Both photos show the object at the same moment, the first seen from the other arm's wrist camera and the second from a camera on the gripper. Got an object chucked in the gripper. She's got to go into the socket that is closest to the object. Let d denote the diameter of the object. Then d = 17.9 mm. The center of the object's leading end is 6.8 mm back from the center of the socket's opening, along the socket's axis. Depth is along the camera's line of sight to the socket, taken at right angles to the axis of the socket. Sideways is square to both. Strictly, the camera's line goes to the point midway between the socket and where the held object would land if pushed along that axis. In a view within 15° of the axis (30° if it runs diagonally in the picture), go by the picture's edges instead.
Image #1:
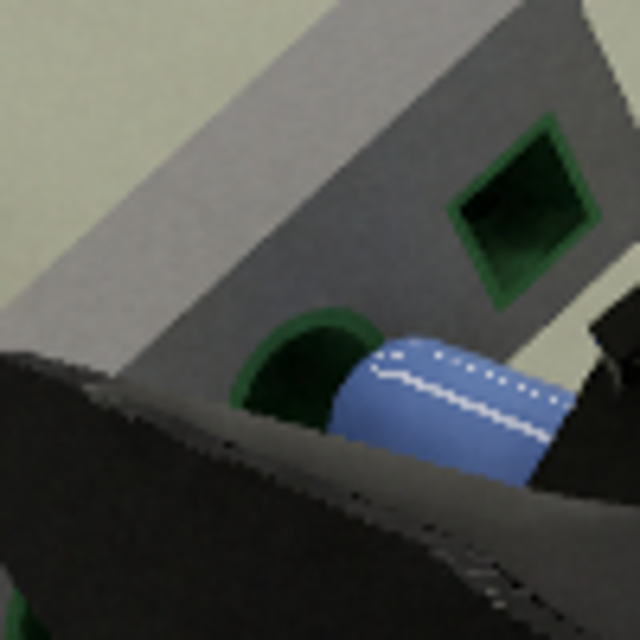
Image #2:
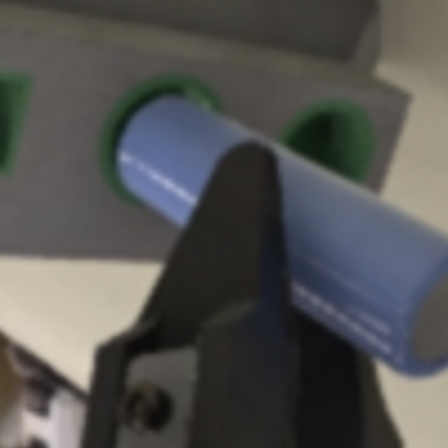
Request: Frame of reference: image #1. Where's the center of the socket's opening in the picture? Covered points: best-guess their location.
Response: (310, 410)

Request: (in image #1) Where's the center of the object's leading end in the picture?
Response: (389, 407)

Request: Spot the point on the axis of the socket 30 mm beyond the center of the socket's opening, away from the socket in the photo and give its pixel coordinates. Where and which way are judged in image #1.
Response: (540, 478)

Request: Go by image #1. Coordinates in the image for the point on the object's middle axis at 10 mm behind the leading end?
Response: (460, 437)

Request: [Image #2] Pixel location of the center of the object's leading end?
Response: (161, 146)

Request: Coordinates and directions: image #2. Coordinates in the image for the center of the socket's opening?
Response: (164, 142)

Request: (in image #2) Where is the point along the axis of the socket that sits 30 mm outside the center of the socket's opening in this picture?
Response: (252, 212)

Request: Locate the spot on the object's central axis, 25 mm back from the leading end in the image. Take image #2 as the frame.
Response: (251, 200)

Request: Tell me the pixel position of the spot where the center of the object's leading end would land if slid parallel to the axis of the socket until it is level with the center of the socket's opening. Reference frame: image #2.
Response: (144, 132)

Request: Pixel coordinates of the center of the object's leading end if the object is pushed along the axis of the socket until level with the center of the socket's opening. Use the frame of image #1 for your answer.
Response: (340, 394)

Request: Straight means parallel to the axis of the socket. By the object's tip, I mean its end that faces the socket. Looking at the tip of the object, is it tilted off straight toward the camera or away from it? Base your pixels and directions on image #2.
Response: Toward

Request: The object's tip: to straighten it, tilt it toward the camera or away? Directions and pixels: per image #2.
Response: Away, by 3°.

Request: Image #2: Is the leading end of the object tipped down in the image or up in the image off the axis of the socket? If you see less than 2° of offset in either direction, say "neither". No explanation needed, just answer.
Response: Down

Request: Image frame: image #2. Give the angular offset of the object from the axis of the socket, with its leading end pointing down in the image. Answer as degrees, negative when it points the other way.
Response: 5

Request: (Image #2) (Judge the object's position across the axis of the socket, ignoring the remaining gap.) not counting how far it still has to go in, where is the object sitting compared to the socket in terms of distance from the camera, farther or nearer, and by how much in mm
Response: nearer, 4 mm

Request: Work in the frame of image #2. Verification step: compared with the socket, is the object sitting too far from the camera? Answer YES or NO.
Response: NO

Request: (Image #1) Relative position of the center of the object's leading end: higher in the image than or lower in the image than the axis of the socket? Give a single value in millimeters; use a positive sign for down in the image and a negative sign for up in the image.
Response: -3
